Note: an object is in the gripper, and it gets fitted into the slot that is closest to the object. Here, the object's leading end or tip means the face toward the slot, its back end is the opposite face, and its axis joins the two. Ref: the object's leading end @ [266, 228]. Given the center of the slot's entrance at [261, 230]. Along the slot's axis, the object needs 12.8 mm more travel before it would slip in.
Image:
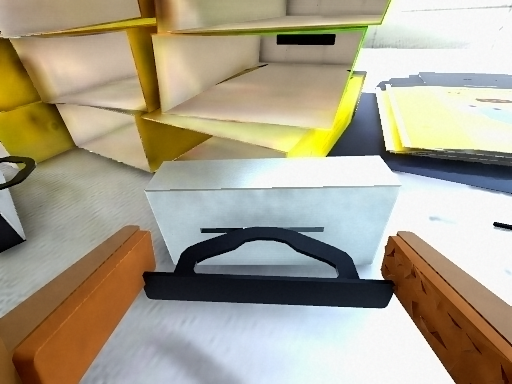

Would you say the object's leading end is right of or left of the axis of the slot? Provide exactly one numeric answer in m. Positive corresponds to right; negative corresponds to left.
+0.0018

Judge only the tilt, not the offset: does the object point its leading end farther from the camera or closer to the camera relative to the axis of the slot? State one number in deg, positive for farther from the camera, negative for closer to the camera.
+5

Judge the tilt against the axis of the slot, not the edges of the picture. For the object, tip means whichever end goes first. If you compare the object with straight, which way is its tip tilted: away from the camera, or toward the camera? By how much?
Away from the camera, 5 degrees

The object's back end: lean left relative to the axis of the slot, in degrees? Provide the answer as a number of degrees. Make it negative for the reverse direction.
+1

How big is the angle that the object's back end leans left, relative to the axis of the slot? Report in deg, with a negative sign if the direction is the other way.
+1

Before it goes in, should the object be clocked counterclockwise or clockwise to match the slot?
counterclockwise

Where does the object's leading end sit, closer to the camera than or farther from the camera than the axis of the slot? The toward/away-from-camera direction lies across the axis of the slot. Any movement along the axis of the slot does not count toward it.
closer

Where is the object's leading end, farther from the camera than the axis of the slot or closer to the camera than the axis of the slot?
closer

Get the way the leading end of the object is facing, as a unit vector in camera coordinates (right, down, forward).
[0.05, -0.53, 0.85]

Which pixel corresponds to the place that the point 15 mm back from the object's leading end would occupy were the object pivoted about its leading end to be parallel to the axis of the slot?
[265, 265]

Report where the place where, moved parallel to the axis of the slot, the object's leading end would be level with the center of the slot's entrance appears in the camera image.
[266, 204]
